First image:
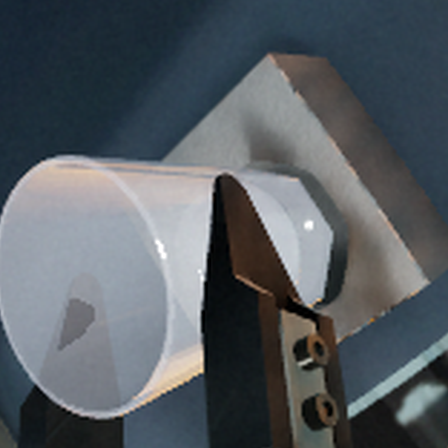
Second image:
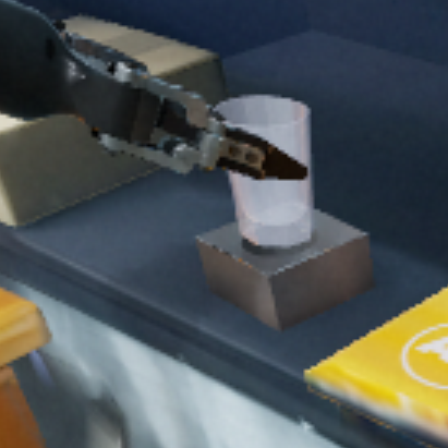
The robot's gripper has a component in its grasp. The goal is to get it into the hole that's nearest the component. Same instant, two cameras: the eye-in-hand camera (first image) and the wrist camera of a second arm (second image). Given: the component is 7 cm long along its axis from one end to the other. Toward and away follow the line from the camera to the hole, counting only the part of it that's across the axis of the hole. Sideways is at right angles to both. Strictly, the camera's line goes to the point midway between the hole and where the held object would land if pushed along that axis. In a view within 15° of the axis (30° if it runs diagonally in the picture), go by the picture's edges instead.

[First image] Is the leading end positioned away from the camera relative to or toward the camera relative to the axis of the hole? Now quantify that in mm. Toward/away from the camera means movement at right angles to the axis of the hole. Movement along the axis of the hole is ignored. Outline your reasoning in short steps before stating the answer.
The first image: leading end at (266, 246), hole at (273, 244)
The second image: leading end at (279, 233), hole at (280, 239)
Let g be the gap along the axis, d the offset away from the first image's camera, and s the offset downward in the first image
s ≈ 0.0 mm
In the first image it looks 1.7 mm out along the axis: 0.54 g + 0.84 d = 1.7
In the second image it looks 3.1 mm out along the axis: 0.91 g + 0.4 d - 0.12 s = 3.1
Solving: g = 3.5 mm, d = -0.2 mm
Answer: toward, 0.2 mm
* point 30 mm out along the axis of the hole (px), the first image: (208, 267)
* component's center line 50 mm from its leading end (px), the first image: (140, 275)
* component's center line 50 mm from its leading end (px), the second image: (266, 147)
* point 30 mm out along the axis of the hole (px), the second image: (269, 189)
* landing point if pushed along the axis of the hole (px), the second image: (280, 239)
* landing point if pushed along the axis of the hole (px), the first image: (273, 244)

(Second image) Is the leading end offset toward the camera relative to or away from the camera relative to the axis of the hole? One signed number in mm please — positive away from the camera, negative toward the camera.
-0.2
